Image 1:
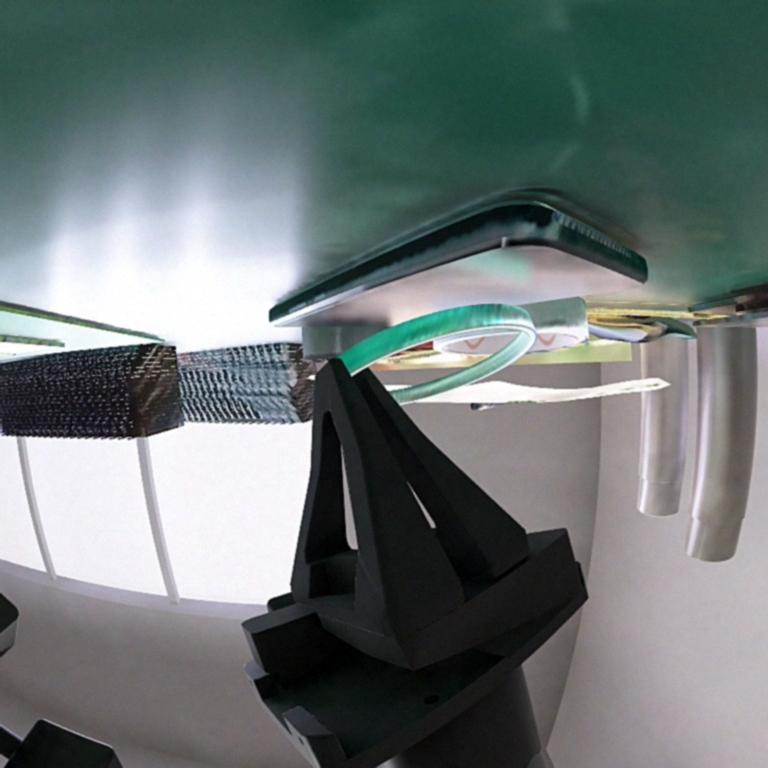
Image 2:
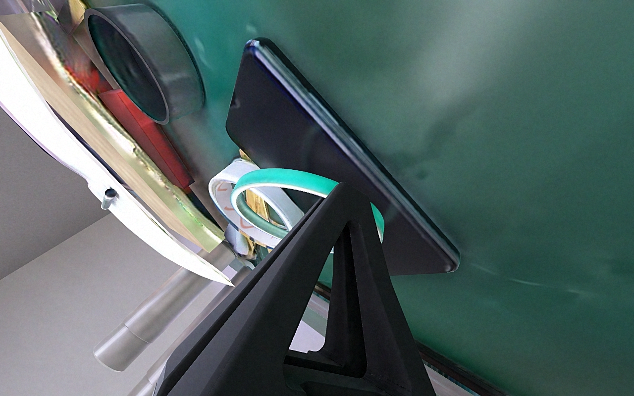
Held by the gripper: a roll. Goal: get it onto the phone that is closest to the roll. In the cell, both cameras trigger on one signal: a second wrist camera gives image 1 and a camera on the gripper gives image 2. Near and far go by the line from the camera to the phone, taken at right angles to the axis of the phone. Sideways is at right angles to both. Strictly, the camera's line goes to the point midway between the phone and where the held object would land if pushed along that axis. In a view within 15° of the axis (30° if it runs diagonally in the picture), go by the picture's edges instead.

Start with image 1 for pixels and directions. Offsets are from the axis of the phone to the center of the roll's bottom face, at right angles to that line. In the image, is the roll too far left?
No
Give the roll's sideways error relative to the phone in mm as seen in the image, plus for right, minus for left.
+1 mm
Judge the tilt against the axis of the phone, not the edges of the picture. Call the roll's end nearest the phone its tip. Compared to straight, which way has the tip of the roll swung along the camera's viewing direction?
Away from the camera
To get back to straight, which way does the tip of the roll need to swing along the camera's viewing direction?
Toward the camera
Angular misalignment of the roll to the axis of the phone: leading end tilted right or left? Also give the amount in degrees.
Left, 14°
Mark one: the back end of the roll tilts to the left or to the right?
right
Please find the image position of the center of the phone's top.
[421, 305]
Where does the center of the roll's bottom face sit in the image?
[428, 357]
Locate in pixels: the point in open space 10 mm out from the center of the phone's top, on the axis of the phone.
[422, 331]
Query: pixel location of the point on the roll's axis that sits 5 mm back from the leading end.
[432, 369]
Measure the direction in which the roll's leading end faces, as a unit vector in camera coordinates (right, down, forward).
[-0.26, -0.93, 0.26]
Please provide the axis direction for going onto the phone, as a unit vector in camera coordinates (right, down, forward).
[-0.05, -1.00, -0.05]
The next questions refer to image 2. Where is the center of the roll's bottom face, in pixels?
[307, 215]
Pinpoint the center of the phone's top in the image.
[325, 191]
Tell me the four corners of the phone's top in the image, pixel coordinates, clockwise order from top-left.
[245, 30], [465, 273], [367, 278], [222, 131]
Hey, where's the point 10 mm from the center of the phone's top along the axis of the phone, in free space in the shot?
[316, 202]
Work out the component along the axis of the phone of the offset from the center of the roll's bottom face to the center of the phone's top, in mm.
20 mm
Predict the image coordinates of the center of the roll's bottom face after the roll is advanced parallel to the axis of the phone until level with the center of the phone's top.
[326, 193]
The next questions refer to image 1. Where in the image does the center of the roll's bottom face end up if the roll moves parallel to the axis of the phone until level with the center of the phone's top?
[425, 305]
